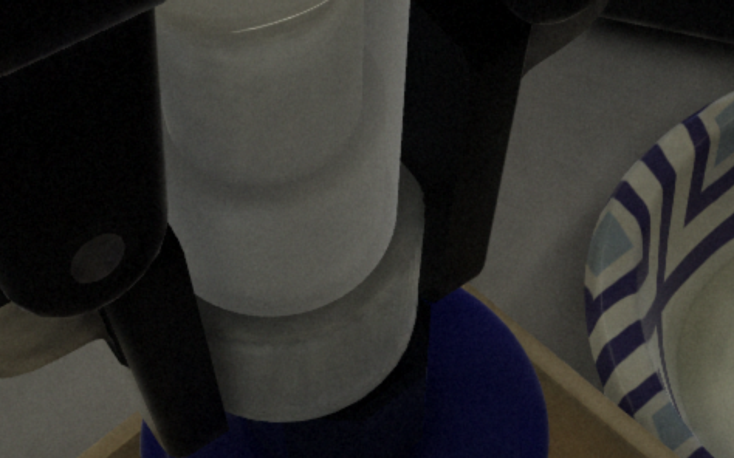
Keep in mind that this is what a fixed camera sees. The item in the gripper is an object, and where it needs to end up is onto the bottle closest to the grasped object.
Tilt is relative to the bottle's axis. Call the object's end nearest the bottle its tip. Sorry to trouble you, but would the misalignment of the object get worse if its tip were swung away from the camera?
Yes
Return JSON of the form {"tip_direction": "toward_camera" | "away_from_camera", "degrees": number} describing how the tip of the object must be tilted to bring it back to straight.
{"tip_direction": "toward_camera", "degrees": 5.3}
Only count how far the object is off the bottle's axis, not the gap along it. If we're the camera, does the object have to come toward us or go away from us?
toward us
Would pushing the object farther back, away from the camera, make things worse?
Yes
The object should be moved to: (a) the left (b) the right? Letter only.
b
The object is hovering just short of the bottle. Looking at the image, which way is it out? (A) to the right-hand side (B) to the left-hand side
B
